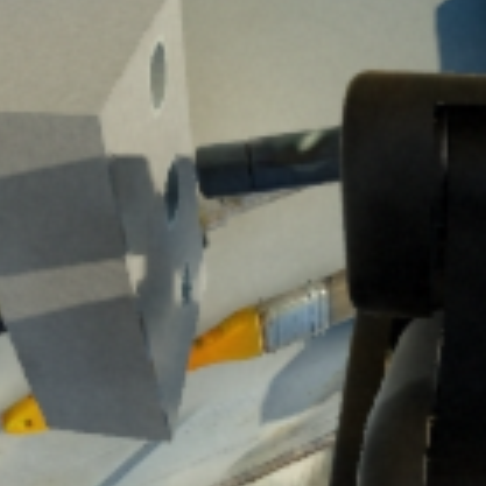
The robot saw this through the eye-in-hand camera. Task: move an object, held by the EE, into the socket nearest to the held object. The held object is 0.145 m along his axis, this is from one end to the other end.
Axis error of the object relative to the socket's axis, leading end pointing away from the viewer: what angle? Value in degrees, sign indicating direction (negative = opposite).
-5
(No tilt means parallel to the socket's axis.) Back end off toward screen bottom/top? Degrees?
Toward screen top, 10°
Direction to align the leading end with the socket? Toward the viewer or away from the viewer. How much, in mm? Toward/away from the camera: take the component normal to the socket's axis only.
Can't tell exactly from this view: probably between 8.0 mm toward and 6.0 mm away. I'd look again from closer, or from another side.
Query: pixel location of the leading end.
(197, 173)
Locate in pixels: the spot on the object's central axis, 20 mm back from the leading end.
(289, 160)
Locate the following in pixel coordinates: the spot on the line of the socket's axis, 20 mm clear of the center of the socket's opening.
(262, 196)
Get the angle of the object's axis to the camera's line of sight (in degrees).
83
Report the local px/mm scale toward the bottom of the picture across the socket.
4.6
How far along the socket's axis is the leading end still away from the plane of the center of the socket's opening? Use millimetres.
5.9 mm
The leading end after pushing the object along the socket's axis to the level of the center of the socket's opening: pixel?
(170, 172)
